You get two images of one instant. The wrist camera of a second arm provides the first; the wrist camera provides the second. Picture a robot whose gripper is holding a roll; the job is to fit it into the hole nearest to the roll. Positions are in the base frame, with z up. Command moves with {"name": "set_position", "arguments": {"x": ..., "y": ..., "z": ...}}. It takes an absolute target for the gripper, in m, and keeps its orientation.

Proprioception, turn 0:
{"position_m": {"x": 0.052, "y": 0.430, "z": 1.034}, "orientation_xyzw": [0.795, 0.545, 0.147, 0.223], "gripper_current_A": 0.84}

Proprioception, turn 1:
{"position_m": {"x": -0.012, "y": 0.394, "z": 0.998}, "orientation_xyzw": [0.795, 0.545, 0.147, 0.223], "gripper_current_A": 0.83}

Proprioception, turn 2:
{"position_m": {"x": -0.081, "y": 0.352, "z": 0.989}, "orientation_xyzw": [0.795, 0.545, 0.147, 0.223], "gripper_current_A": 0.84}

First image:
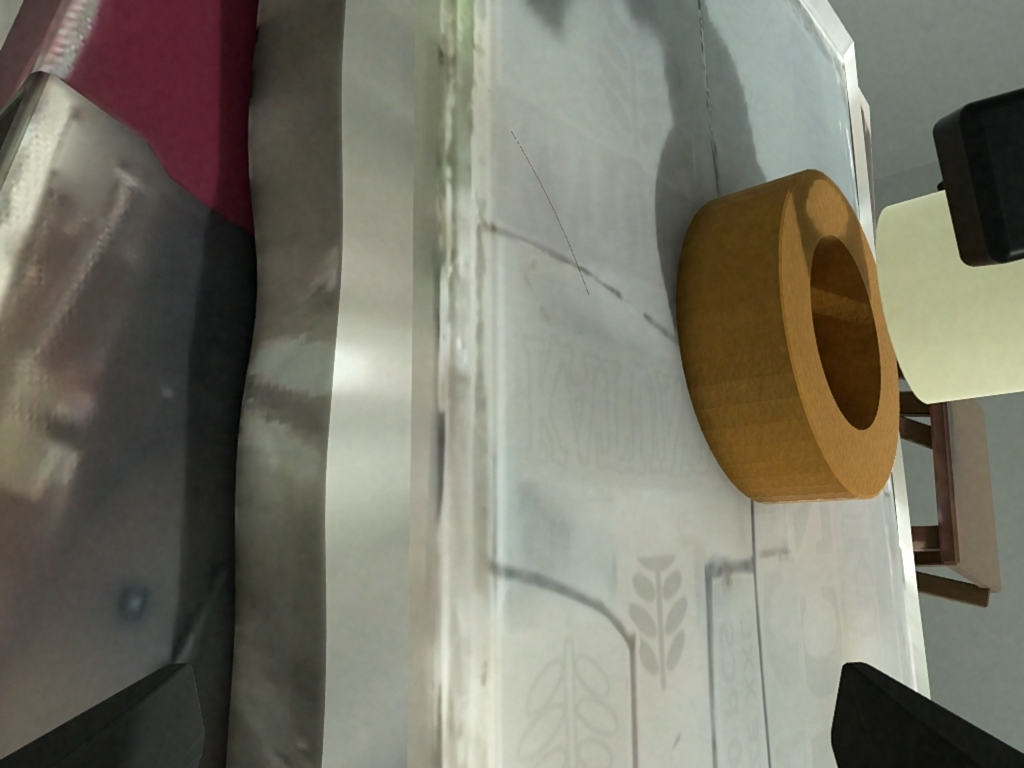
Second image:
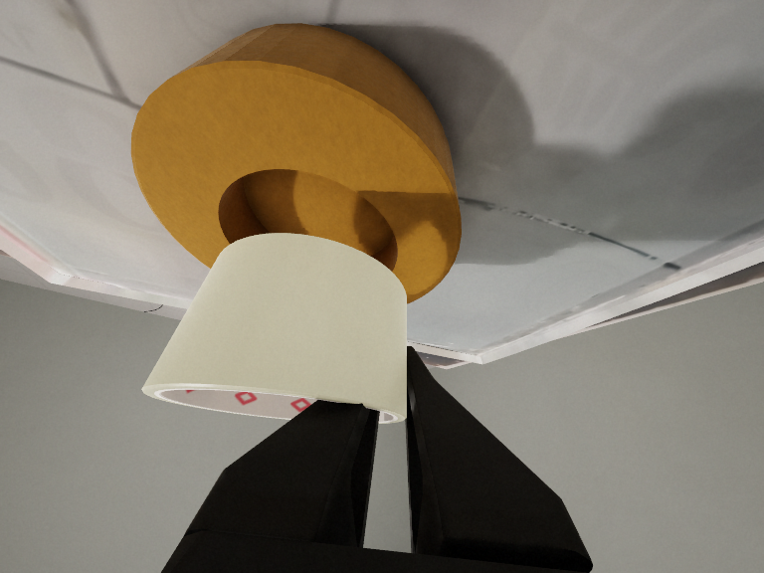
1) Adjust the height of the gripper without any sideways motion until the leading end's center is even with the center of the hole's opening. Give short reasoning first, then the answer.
Now at {"x": -0.081, "y": 0.352, "z": 0.989}
Move by {"x": 0.000, "y": 0.000, "z": -0.025}
x: -0.081 + 0.000 = -0.081
y: 0.352 + 0.000 = 0.352
z: 0.989 - 0.025 = 0.964
=> {"name": "set_position", "arguments": {"x": -0.081, "y": 0.352, "z": 0.964}}
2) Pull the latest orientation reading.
[0.795, 0.545, 0.147, 0.223]
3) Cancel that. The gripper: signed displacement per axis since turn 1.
{"x": -0.069, "y": -0.042, "z": -0.009}
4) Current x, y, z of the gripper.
{"x": -0.081, "y": 0.352, "z": 0.989}
